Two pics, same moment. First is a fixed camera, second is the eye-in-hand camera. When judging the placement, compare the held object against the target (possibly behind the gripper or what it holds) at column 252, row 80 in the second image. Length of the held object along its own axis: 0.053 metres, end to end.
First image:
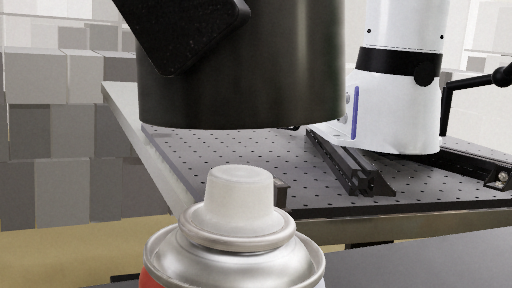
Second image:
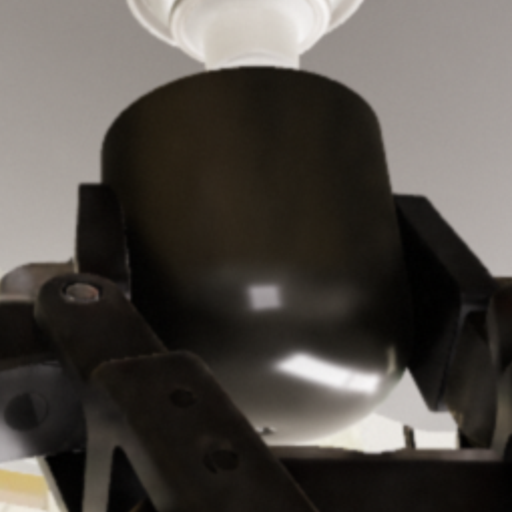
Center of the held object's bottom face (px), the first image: [242, 114]
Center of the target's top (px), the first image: [241, 172]
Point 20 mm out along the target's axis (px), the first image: [246, 98]
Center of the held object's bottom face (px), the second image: [238, 154]
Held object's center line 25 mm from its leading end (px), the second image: [249, 272]
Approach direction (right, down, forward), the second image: [0.02, -0.90, 0.45]
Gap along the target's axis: 16 mm
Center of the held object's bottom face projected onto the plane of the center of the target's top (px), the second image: [234, 81]
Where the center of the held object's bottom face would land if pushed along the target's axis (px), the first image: [238, 175]

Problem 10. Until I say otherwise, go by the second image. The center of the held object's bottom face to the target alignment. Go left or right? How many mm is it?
3 mm right

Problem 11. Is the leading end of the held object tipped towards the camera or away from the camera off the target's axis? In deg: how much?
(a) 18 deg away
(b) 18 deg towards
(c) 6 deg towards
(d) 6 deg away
d

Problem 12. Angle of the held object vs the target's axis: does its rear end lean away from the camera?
No

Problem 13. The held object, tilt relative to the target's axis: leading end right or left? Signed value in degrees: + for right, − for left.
-2

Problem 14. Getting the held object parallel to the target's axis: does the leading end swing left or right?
Right

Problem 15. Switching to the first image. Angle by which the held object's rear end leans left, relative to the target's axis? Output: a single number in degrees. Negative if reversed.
6

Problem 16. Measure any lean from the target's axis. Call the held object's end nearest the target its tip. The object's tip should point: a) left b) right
a
